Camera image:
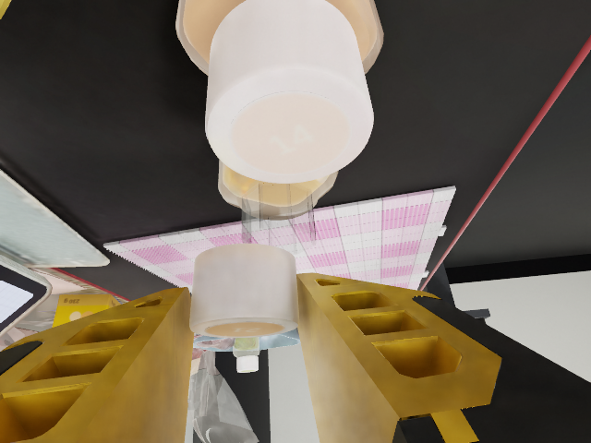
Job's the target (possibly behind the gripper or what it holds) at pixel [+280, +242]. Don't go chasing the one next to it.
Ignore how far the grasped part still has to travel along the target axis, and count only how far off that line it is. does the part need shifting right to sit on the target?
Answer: yes
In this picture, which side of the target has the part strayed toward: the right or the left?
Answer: It has strayed toward the left.
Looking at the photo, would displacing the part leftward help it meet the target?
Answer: No
